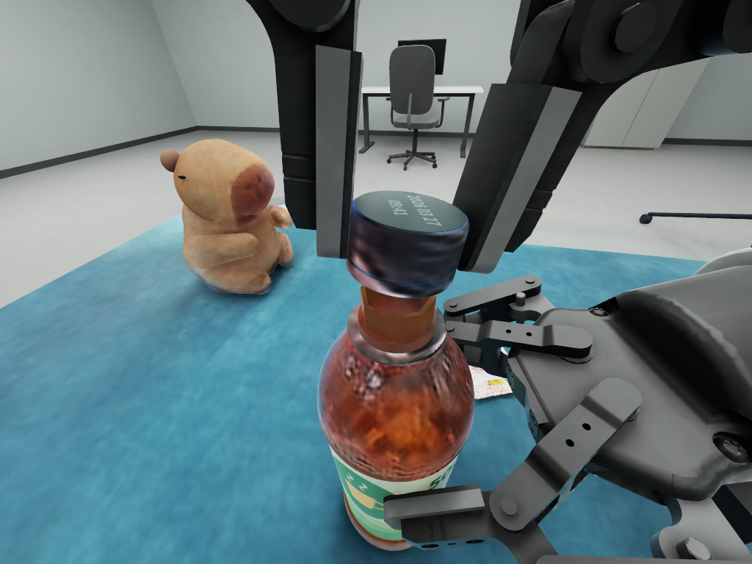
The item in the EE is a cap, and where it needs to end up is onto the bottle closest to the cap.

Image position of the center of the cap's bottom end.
(399,265)
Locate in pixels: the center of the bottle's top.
(397,291)
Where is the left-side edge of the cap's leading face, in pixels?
(346,257)
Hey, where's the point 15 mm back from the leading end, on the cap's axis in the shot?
(409,210)
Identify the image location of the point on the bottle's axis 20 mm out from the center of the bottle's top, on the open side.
(399,232)
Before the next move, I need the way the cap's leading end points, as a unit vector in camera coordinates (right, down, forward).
[-0.11, 0.81, 0.57]
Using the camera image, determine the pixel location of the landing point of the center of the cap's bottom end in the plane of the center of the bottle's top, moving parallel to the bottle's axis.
(397,299)
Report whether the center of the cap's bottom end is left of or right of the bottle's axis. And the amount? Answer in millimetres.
right, 0.4 mm
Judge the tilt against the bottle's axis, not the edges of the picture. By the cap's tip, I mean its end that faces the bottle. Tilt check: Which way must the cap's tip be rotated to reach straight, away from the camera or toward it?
The tip must be rotated 4° away from the camera.
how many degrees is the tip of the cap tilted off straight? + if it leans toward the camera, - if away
+4°
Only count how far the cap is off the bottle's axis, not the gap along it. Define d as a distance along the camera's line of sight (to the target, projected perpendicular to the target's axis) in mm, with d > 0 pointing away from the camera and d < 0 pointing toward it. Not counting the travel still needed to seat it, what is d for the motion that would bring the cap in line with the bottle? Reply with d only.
3.8
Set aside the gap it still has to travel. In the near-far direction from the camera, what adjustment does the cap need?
Move it farther from the camera.
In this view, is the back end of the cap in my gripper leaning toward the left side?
No
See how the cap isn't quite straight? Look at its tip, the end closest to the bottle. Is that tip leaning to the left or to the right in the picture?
Left
